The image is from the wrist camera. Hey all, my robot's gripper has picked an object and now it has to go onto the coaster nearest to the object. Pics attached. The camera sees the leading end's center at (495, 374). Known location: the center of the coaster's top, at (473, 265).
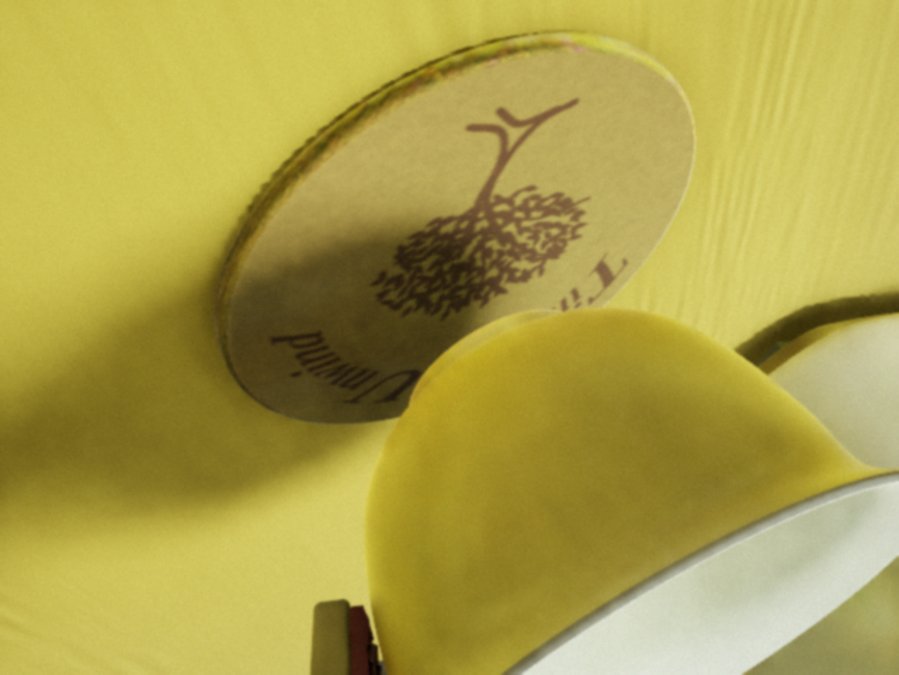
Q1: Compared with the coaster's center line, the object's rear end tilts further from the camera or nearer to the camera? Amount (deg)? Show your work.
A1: Leading end at (495, 374)
50 mm back along its center line: (651, 630)
If it were straight, that would be at (651, 632)
The difference has a component of 1.4 px nearer to the camera
At about 1.32 px/mm, that's 1.4 / 1.32 = 1.1 mm
Its rear end leans asin(1.1 / 50) = 1° that way, so its leading end points further from the camera
So: 1° nearer
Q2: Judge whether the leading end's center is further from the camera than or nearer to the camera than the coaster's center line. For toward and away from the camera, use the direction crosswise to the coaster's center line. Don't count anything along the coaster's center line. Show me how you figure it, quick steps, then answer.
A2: Leading end at (495, 374), coaster at (473, 265)
Gap along the axis ≈ 24.4 mm
Pushed straight on, it lands at (433, 272)
Its miss has a component of 14.6 px nearer to the camera
Scale that way ≈ 2.9 px/mm
Offset = 14.6 / 2.9 = 5.0 mm
So: Nearer
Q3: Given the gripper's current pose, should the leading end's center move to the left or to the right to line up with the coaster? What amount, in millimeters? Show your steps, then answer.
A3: Leading end at (495, 374), coaster at (473, 265)
Gap along the axis ≈ 24.4 mm
Pushed straight on, it lands at (433, 272)
Its miss has a component of 37.5 px to the left
Scale that way ≈ 5.39 px/mm
Offset = 37.5 / 5.39 = 7.0 mm
So: 7.0 mm right
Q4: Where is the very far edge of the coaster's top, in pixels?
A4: (530, 364)
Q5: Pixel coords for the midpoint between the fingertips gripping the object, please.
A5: (396, 634)
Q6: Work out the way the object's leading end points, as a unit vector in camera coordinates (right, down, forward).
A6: [-0.44, -0.74, 0.51]
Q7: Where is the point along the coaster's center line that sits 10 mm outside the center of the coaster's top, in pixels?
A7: (498, 304)
